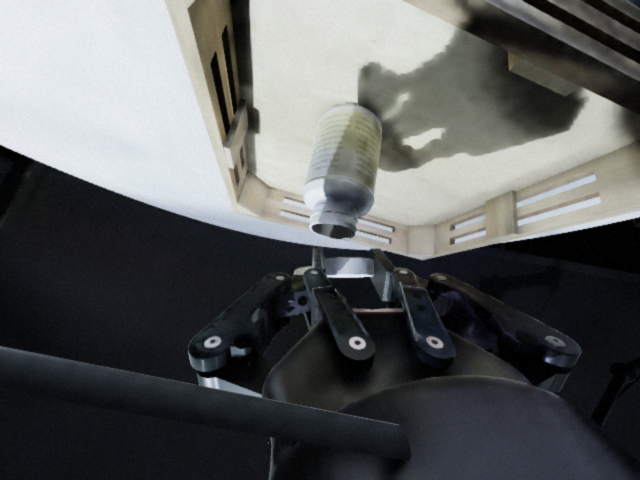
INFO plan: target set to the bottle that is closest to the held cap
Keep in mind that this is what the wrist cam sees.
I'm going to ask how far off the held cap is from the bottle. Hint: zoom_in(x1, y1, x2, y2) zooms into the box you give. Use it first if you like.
zoom_in(280, 190, 420, 330)
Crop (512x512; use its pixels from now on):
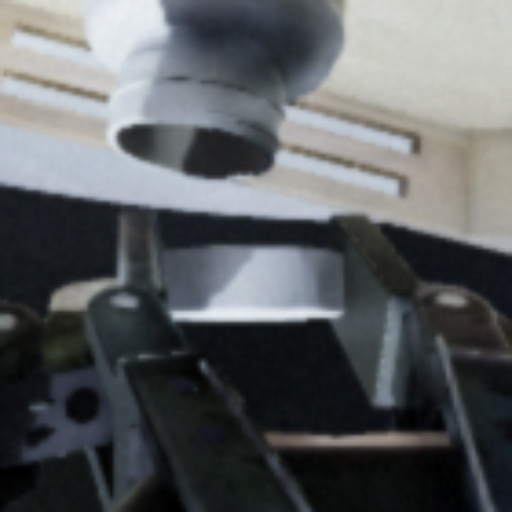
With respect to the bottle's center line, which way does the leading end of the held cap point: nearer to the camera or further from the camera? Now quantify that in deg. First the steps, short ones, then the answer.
If it were straight, the held cap would be seen about 78° from end-on
It's seen about 83° from end-on
Its rear end leans 83 - 78 = 5° further from the camera, so its leading end points nearer to the camera
Answer: 5° nearer
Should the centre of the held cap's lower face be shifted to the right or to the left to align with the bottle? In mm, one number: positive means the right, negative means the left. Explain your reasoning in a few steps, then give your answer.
Leading end at (242, 258), bottle at (189, 152)
Gap along the axis ≈ 19.5 mm
Pushed straight on, it lands at (256, 167)
Its miss has a component of 68.4 px to the right
Scale that way ≈ 4.86 px/mm
Offset = 68.4 / 4.86 = 14.1 mm
Answer: -14.1
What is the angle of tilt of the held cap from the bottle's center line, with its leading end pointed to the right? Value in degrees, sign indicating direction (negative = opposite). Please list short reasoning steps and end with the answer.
Leading end at (242, 258)
10 mm back along its center line: (243, 308)
If it were straight, that would be at (235, 307)
The difference has a component of 8.8 px to the right
At about 5.09 px/mm, that's 8.8 / 5.09 = 1.7 mm
Its rear end leans asin(1.7 / 10) = 10° that way, so its leading end points to the left
Answer: -10
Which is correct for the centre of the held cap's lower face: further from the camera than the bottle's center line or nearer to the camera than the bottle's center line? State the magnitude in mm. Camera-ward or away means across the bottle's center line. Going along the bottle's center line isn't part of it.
Unclear from this view: somewhere between 1.0 mm further and 11.0 mm further. I'd look again from closer, or from another side.
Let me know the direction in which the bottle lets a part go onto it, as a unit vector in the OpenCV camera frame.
[0.18, -0.94, 0.28]
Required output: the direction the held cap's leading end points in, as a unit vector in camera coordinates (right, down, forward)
[0.00, -0.98, 0.20]
